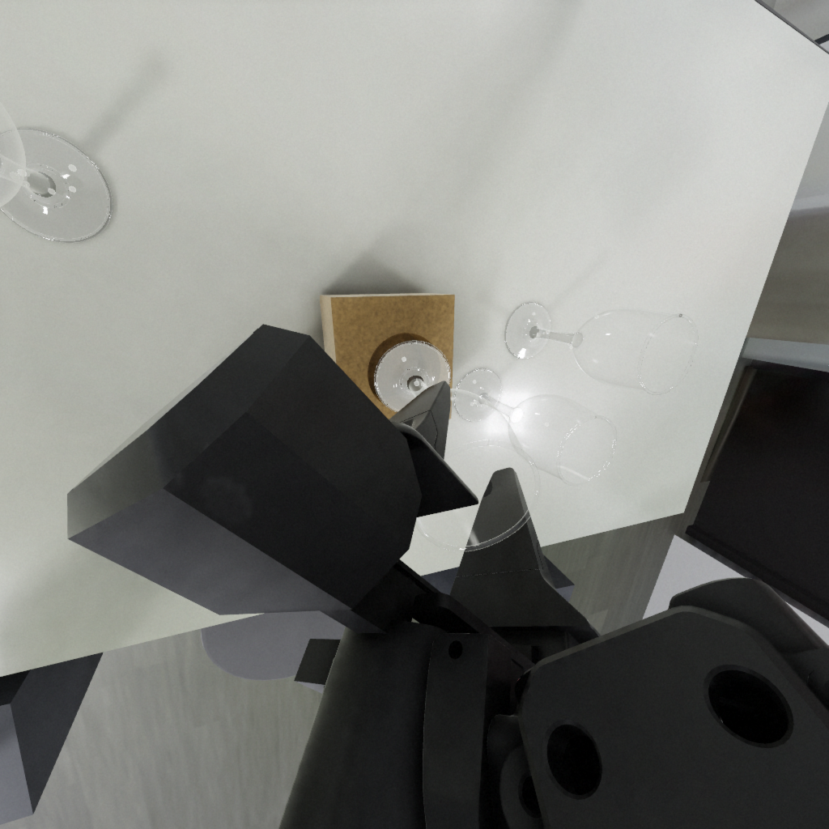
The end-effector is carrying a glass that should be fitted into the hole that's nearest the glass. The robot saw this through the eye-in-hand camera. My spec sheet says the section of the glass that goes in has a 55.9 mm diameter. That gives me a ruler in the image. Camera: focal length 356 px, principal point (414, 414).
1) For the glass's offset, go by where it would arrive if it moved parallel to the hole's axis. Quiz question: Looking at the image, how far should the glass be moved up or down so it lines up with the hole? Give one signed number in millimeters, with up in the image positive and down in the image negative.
+2.7 mm
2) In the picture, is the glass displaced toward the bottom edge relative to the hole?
Yes
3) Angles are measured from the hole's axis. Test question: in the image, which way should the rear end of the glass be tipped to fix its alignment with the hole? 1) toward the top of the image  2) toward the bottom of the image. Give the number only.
1
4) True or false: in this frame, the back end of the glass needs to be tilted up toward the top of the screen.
True
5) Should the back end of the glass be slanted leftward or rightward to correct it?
It should be slanted rightward.
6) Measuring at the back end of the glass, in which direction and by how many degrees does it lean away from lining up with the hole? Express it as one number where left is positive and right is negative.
+12°
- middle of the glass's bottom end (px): (412, 378)
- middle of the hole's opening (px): (405, 372)
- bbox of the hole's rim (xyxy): [367, 332, 440, 409]
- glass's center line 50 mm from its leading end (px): (426, 406)
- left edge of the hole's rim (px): (367, 375)
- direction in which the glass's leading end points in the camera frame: [-0.17, -0.42, 0.89]
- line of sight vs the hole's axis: 24°
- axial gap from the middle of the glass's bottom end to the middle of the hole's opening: 9.0 mm
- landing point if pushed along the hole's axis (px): (408, 375)
